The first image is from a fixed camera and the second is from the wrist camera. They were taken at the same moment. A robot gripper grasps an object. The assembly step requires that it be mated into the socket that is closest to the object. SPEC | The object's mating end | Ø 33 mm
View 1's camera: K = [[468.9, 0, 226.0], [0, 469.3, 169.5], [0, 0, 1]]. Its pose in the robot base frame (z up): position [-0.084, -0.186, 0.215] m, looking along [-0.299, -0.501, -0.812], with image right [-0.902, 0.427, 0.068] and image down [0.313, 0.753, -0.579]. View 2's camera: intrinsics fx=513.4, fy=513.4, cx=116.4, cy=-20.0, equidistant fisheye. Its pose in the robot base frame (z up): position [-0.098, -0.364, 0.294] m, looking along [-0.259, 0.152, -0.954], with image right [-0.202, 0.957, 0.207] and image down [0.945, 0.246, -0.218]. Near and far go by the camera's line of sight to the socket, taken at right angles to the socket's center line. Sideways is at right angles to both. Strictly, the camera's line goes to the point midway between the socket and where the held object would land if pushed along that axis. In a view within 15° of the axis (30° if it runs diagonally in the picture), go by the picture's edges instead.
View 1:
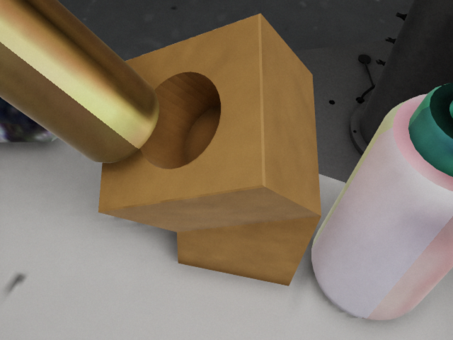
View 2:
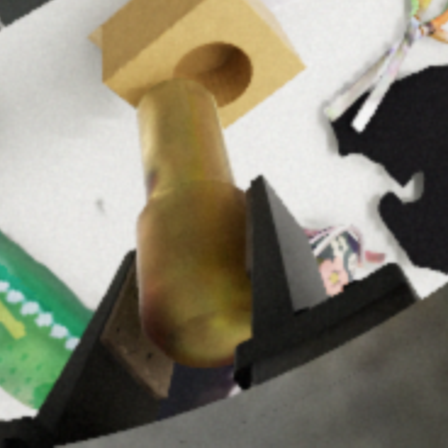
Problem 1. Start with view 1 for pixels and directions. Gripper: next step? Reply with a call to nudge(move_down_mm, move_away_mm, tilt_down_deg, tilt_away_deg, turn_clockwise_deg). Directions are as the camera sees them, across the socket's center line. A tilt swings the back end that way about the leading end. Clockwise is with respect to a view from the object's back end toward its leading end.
nudge(-9.9, -17.3, 10, -1, 0)
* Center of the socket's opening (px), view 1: x=177, y=119
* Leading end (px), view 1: x=121, y=122
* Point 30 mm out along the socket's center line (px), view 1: x=113, y=82
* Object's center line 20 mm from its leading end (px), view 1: x=82, y=90
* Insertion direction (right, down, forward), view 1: [0.51, 0.26, 0.82]
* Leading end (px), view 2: x=176, y=111
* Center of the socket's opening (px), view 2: x=212, y=77
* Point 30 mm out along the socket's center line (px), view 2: x=228, y=124
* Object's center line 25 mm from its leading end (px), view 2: x=181, y=144
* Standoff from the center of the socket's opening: 5.5 mm
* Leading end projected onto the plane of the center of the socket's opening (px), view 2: x=174, y=103
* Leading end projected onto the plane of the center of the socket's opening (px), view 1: x=131, y=128
